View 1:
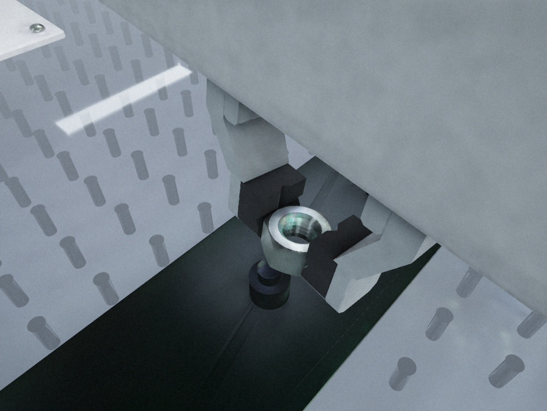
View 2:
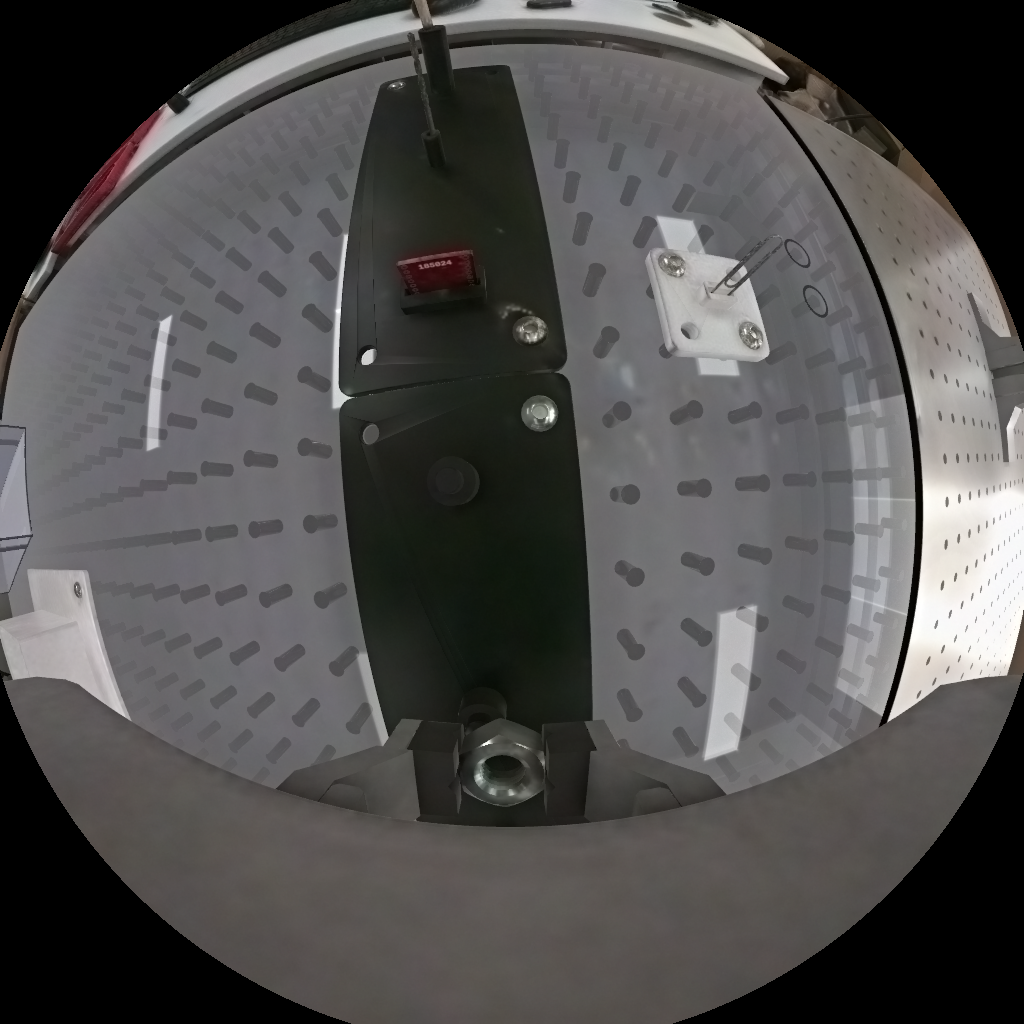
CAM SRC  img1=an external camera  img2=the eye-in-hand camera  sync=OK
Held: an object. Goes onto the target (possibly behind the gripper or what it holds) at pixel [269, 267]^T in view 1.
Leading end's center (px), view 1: (294, 251)
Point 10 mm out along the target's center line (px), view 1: (269, 249)
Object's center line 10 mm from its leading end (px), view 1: (299, 228)
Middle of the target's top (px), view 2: (479, 733)
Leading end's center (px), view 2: (503, 752)
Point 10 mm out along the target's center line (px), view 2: (476, 755)
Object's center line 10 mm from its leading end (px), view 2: (502, 775)
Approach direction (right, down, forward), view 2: [0.01, -0.05, 1.00]
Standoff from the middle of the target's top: 13.0 mm
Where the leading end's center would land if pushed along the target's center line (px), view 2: (504, 724)
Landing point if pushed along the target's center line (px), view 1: (292, 274)

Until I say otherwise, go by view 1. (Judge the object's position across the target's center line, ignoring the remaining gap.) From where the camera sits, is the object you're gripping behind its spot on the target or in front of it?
In front

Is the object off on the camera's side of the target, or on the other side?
the camera's side

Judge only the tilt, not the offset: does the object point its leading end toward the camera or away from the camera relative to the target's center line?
Toward

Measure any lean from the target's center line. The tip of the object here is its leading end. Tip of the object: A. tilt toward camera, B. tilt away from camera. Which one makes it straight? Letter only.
B

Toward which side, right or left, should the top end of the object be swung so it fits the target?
left

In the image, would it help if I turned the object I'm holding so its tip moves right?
Yes

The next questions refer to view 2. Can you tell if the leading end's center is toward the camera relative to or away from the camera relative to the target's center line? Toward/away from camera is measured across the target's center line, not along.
Toward

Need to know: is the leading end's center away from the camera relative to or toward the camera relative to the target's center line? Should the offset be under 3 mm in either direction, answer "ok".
Toward
